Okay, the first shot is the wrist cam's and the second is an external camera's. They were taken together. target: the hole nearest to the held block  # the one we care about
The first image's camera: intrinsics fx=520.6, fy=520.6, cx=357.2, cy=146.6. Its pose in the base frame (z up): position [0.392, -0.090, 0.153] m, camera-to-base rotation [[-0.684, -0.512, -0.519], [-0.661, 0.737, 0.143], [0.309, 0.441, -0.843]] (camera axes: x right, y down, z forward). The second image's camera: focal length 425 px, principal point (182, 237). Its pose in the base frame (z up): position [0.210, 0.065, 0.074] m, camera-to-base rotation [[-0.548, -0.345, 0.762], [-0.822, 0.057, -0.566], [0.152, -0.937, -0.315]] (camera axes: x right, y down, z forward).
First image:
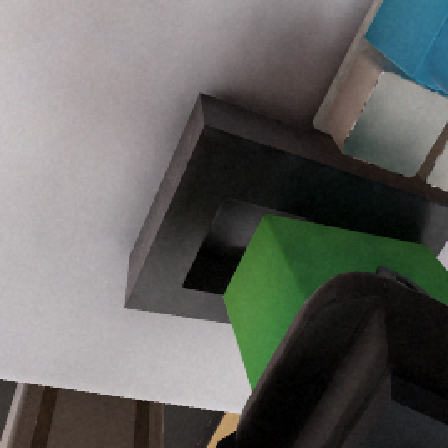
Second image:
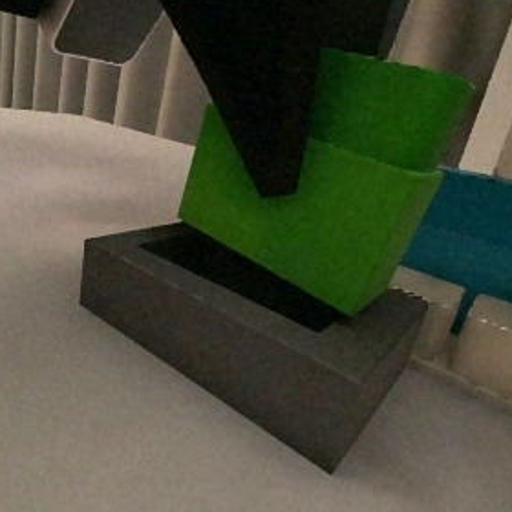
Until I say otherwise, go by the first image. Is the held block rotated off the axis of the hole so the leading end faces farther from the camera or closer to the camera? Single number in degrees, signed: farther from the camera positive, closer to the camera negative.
-4.7
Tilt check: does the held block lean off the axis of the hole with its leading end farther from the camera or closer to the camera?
closer
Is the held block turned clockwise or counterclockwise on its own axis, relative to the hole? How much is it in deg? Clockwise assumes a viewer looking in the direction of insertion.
0.4 degrees clockwise
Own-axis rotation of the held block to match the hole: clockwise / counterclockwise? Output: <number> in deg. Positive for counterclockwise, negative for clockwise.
0.4
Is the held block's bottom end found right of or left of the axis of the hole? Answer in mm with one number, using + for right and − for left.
9
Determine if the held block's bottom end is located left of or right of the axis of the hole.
right
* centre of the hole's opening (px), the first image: (301, 265)
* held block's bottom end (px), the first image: (333, 268)
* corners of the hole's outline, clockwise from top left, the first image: (224, 196), (408, 245), (362, 319), (181, 287)
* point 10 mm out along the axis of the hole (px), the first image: (309, 286)
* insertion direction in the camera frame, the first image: [-0.31, -0.44, 0.84]
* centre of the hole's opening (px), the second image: (244, 270)
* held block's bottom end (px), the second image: (276, 252)
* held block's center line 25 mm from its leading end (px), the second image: (304, 177)
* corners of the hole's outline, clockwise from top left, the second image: (135, 245), (198, 231), (364, 299), (319, 333)
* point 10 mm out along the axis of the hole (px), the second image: (250, 241)
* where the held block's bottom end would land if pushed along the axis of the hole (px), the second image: (271, 273)
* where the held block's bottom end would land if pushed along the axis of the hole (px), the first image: (327, 254)
